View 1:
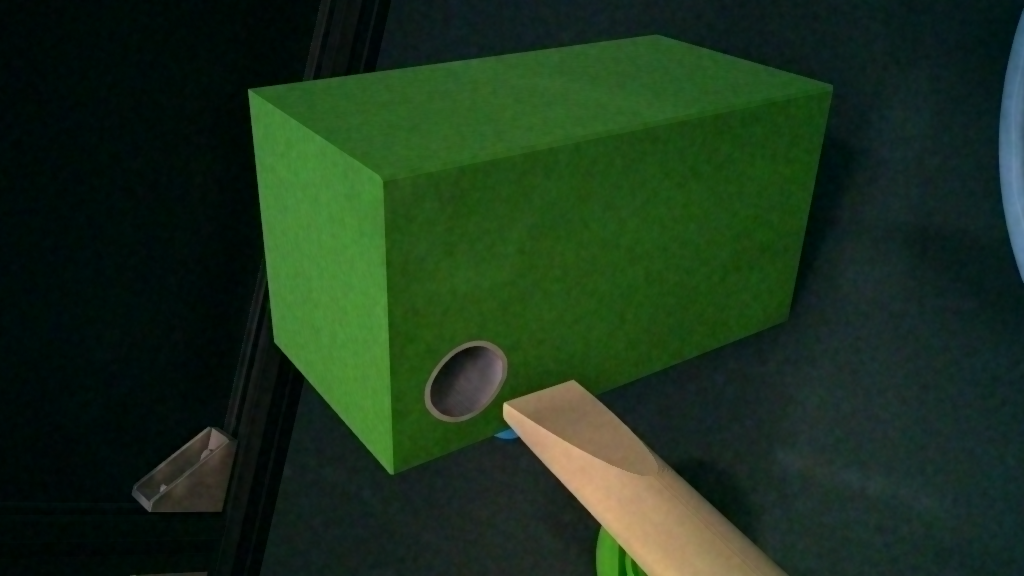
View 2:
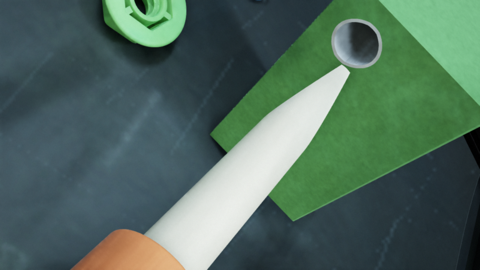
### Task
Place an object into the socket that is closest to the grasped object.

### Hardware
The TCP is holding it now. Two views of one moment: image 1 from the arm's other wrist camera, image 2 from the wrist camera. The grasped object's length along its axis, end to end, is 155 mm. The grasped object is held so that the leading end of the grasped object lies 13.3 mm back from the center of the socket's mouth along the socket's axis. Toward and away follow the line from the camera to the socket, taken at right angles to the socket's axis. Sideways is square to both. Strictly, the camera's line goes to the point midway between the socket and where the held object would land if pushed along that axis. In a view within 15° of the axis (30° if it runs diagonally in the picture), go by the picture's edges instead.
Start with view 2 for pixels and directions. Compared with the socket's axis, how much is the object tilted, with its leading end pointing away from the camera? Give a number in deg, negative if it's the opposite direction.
6
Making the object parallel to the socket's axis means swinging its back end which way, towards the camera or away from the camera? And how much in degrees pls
away, 6 degrees
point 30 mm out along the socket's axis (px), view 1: (578, 479)
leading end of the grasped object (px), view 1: (537, 397)
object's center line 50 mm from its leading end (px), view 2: (236, 185)
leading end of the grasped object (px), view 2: (332, 81)
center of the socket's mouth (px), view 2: (355, 44)
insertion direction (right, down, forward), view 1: [-0.57, -0.40, 0.72]
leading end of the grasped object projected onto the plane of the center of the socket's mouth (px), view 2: (352, 60)
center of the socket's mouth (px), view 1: (467, 381)
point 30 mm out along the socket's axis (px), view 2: (305, 95)
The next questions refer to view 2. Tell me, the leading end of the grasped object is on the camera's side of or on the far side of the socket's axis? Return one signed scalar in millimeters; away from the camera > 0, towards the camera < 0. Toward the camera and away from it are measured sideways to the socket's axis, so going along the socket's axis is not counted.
5
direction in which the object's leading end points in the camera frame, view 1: [-0.49, -0.42, 0.76]
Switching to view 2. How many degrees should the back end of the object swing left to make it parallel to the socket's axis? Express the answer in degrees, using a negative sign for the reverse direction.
0
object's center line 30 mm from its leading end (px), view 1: (652, 512)
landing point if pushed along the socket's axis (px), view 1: (491, 359)
